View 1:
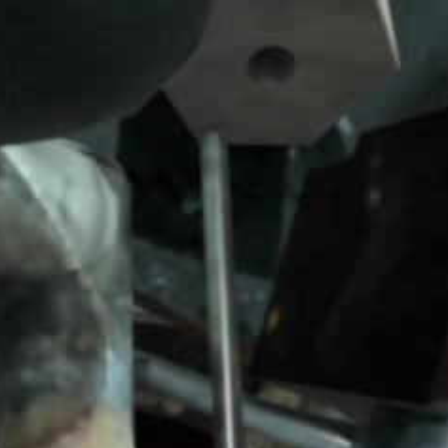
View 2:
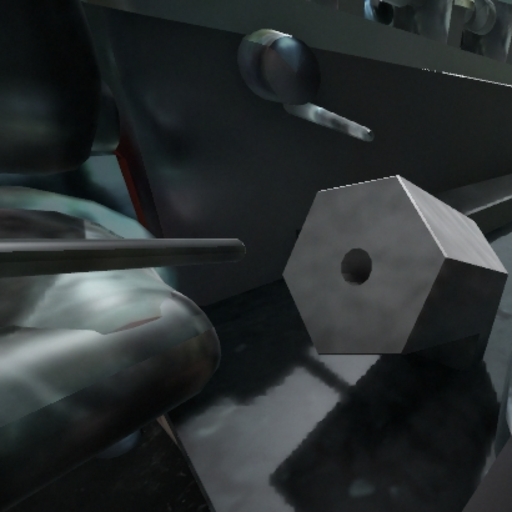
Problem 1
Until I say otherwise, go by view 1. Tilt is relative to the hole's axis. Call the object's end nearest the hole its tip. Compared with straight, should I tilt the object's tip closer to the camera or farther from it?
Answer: Farther from the camera.
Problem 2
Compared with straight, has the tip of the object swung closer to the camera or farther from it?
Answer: closer
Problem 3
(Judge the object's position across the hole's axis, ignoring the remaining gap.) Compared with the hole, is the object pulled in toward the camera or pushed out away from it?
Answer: Pulled in
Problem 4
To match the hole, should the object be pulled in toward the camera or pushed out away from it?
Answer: Pushed out
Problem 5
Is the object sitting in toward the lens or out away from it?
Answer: in
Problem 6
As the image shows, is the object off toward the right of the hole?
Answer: No
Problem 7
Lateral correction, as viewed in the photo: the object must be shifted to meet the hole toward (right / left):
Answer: Right
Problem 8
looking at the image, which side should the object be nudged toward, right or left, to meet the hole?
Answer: right
